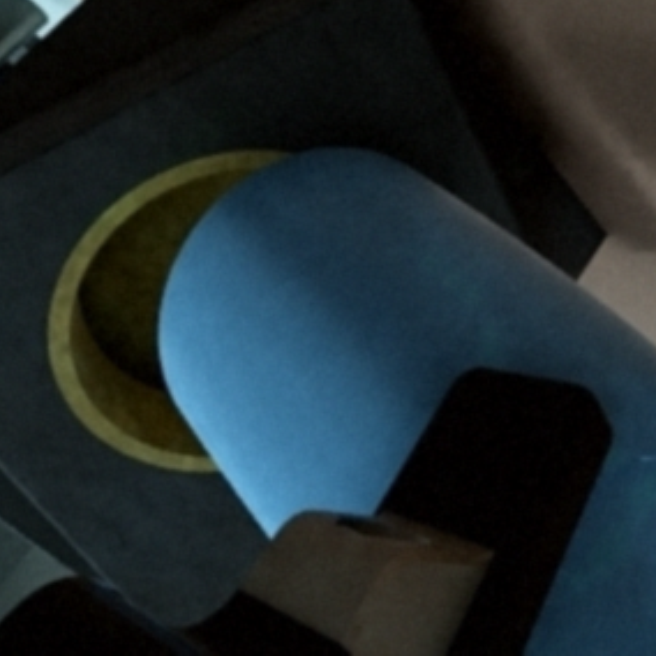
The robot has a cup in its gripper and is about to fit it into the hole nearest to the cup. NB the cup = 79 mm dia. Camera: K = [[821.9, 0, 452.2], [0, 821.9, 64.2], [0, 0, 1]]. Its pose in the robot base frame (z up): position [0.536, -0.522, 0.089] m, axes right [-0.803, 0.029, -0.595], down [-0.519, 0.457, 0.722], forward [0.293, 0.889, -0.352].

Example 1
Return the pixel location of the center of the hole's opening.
[246, 318]

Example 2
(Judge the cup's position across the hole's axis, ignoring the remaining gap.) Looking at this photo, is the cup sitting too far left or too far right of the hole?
It's sitting too far right.

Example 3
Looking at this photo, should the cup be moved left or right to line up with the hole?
It should be moved left.

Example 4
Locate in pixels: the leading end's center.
[324, 304]

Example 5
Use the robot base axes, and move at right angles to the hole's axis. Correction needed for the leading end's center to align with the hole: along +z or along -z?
+z

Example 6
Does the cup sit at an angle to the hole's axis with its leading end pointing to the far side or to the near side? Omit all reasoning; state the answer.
Far side

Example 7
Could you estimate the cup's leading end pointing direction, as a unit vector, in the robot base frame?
[0.70, 0.71, -0.08]

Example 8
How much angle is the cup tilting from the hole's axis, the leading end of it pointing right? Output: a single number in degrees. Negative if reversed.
-12

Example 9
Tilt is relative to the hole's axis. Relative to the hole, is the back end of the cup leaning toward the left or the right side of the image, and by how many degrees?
Toward the right side, 12 degrees

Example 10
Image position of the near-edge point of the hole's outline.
[204, 175]

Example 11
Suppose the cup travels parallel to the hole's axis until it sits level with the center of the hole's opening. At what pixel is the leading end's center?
[315, 278]

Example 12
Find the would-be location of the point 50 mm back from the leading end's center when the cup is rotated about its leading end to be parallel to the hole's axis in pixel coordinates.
[374, 442]

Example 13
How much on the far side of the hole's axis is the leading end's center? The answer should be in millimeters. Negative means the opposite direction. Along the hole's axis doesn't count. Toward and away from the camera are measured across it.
-5

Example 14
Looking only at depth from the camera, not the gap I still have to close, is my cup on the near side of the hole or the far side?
It's on the near side.

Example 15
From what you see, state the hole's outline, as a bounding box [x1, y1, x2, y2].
[69, 167, 400, 456]

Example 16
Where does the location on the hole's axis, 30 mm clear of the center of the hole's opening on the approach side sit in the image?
[260, 391]

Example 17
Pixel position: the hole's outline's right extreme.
[398, 266]

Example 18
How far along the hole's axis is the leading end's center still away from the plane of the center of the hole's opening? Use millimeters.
13 mm

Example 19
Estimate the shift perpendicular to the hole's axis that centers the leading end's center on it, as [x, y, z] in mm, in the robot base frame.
[7.9, 0.5, 18.2]

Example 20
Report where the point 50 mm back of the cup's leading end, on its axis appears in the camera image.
[418, 393]

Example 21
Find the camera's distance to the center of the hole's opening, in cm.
22.7 cm

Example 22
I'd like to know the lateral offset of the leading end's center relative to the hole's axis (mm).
20 mm
